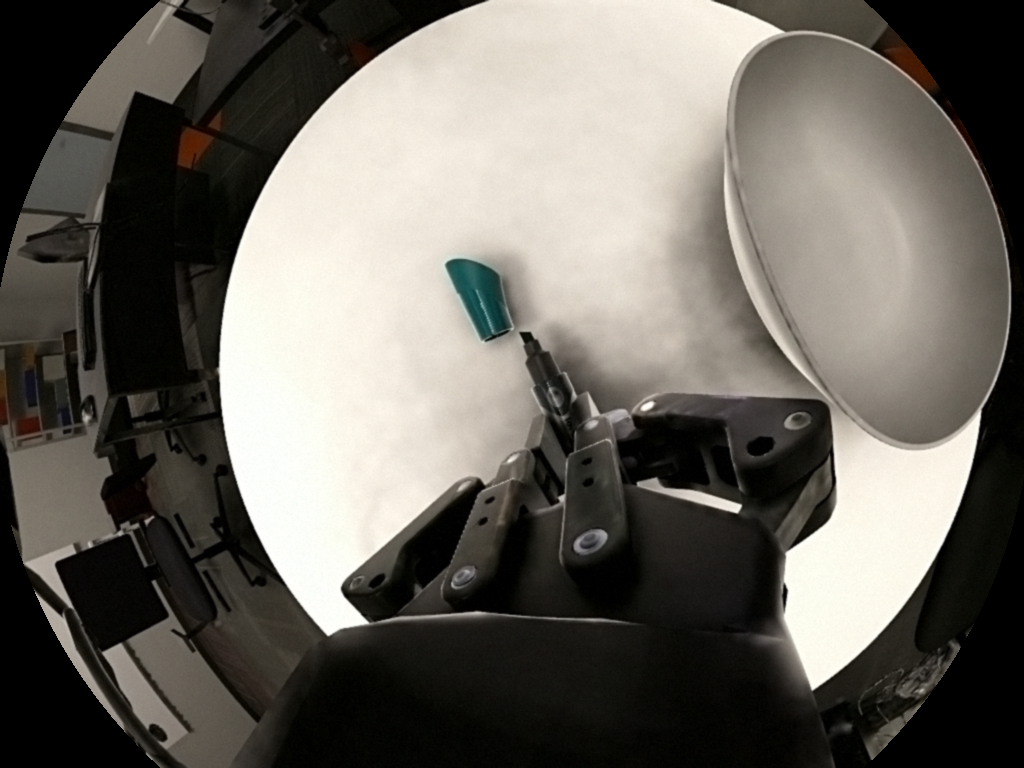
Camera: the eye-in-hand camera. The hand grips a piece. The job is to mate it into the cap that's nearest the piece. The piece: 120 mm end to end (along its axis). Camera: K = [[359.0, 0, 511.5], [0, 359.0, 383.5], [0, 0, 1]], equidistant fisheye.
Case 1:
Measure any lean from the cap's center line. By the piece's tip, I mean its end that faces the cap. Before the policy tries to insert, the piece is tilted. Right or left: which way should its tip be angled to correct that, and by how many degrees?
Right, 2 degrees
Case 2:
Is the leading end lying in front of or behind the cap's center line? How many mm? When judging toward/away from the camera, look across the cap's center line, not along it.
Unclear from this view: probably between 12.0 mm in front and 4.0 mm behind. I'd look again from closer, or from another side.
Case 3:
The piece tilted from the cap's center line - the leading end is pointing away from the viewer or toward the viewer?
away
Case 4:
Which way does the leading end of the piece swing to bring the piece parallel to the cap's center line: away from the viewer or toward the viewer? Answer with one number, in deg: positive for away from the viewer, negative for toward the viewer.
-6
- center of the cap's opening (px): (497, 335)
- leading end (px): (522, 331)
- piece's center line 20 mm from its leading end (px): (542, 372)
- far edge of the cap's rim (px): (498, 336)
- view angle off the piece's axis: 78°
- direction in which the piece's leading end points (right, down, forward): [-0.42, -0.90, 0.08]
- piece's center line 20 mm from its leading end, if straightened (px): (540, 373)
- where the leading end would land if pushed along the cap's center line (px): (519, 324)
